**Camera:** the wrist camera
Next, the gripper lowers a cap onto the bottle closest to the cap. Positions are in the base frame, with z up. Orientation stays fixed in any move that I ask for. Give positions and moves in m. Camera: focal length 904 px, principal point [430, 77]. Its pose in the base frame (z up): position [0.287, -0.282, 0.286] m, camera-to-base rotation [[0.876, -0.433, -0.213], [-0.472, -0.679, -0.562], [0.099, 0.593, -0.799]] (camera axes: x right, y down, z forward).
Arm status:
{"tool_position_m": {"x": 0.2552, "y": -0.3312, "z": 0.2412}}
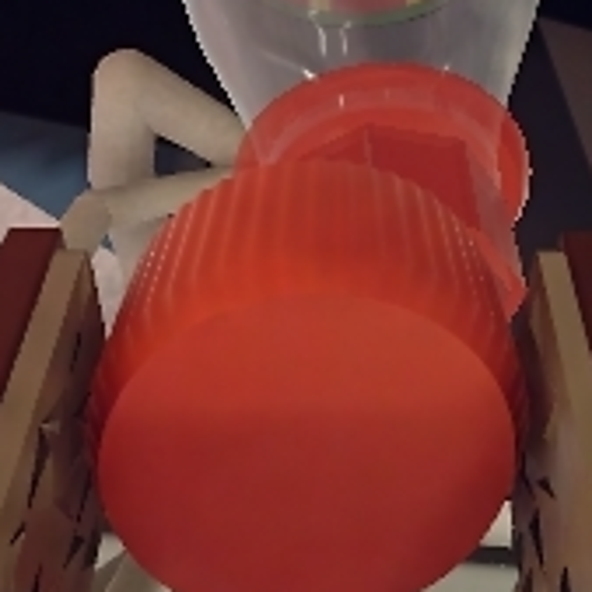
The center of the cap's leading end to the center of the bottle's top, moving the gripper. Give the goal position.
{"x": 0.2578, "y": -0.3404, "z": 0.2346}
